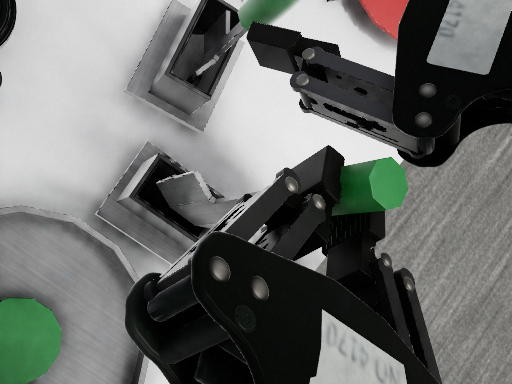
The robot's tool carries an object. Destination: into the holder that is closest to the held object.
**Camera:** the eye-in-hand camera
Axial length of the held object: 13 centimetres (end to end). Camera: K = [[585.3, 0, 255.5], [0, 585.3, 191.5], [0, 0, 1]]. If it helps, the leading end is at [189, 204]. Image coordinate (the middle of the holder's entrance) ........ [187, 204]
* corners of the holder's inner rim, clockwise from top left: [160, 159], [236, 213], [213, 249], [135, 195]
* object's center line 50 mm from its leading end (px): [245, 194]
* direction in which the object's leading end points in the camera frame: [-0.53, 0.10, 0.84]
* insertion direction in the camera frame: [-0.38, 0.08, 0.92]
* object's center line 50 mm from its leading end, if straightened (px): [225, 197]
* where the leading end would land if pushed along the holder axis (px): [187, 204]
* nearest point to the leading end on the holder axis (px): [189, 204]
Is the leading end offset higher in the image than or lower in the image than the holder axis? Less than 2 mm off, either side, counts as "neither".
neither
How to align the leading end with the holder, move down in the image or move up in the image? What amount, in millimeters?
down, 0.1 mm
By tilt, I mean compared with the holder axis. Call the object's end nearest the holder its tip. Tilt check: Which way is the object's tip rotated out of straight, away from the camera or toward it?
The tip is rotated 10.3° toward the camera.
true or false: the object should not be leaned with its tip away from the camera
false
